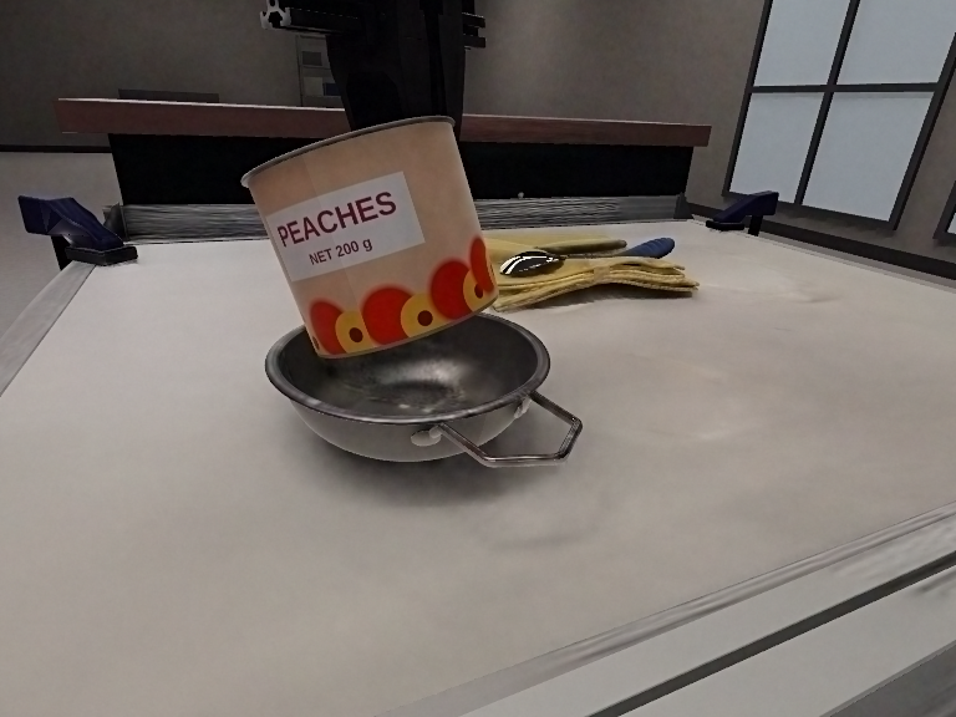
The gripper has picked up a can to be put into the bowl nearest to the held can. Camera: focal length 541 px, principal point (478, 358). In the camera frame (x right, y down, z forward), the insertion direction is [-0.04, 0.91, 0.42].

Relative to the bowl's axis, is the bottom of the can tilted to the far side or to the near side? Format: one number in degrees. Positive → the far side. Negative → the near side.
-10
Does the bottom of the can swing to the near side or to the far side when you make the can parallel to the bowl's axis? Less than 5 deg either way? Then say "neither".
far side
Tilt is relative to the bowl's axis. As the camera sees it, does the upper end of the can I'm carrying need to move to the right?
Yes
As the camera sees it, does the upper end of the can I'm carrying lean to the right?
No
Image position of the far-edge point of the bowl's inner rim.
(411, 306)
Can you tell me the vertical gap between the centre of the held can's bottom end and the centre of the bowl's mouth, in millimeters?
13
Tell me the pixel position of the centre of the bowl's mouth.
(412, 348)
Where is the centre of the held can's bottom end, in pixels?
(409, 320)
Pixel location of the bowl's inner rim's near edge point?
(413, 414)
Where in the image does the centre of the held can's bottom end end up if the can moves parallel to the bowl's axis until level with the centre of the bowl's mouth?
(409, 356)
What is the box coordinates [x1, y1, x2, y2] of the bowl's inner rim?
[280, 306, 537, 413]
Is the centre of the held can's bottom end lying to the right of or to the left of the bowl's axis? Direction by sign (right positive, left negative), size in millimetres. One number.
-1
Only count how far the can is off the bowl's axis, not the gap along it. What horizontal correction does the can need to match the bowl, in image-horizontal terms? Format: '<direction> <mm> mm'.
right 1 mm
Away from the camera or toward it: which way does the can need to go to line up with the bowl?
away
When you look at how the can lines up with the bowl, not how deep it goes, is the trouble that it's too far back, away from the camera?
No
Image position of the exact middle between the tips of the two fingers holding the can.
(409, 162)
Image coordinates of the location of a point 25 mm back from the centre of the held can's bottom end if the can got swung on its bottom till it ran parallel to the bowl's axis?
(408, 246)
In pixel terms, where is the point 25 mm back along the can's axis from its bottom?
(384, 248)
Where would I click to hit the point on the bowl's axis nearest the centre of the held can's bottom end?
(411, 313)
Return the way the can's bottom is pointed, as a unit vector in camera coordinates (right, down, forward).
[0.29, 0.92, 0.28]
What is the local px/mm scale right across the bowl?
2.8
